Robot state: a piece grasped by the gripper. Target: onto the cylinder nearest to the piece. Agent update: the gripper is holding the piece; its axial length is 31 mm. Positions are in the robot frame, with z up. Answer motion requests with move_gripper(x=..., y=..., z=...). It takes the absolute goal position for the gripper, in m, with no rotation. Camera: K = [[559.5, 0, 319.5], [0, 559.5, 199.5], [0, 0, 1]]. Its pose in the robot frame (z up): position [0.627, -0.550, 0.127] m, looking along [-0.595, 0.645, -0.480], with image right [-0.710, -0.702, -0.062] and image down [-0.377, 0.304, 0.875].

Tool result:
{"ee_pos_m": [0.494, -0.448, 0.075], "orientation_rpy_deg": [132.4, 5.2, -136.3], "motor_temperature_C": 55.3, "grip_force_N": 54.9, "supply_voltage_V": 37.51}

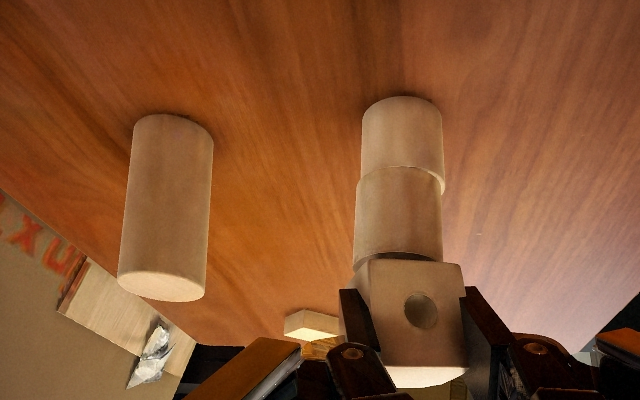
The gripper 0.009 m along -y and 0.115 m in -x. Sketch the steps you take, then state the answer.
Now at [0.494, -0.448, 0.075]
Move by [-0.115, -0.009, 0.000]
x: 0.494 - 0.115 = 0.379
y: -0.448 - 0.009 = -0.457
z: 0.075 + 0.000 = 0.075
=> move_gripper(x=0.379, y=-0.457, z=0.075)
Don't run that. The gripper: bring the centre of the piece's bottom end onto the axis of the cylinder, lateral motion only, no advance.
move_gripper(x=0.492, y=-0.446, z=0.075)
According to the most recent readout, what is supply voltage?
37.51 V
